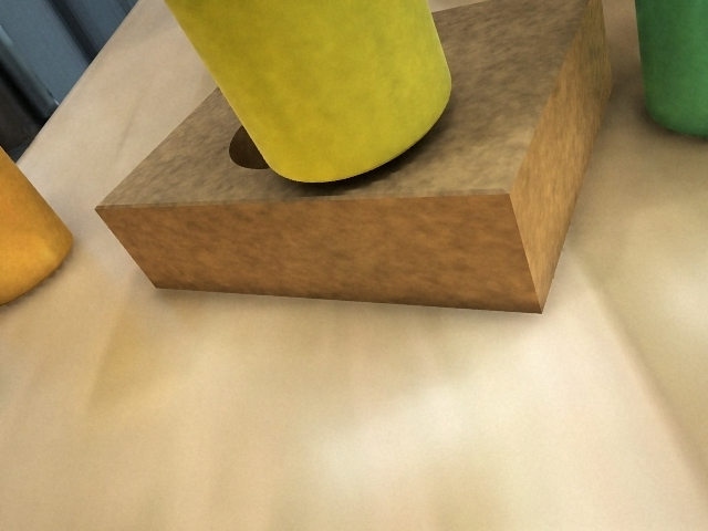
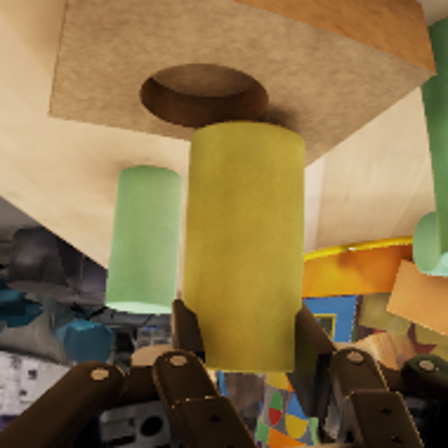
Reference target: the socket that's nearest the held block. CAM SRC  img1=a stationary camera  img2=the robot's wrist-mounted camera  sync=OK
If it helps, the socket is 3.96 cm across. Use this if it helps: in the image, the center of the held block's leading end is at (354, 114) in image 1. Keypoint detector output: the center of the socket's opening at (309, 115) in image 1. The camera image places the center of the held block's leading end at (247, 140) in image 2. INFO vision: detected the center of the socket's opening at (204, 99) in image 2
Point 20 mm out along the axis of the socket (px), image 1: (269, 30)
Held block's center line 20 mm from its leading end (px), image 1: (310, 20)
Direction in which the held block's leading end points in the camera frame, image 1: [0.37, 0.62, 0.69]
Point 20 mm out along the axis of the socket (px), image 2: (201, 158)
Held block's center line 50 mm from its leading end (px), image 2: (241, 292)
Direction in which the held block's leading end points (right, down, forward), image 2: [0.07, -1.00, 0.06]
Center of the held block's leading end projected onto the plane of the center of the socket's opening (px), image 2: (247, 127)
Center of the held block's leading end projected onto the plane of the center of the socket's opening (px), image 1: (363, 136)
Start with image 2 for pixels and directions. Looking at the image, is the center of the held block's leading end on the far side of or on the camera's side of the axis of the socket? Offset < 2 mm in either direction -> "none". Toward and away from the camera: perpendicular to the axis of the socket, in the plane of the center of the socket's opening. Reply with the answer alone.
Far side
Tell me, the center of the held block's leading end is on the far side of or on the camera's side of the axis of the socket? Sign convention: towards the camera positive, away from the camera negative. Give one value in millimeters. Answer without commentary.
-17.1
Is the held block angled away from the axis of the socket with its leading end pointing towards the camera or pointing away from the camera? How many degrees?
Towards, 8 degrees
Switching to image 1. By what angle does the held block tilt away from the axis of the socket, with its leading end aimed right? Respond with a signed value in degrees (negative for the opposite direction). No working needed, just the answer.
2
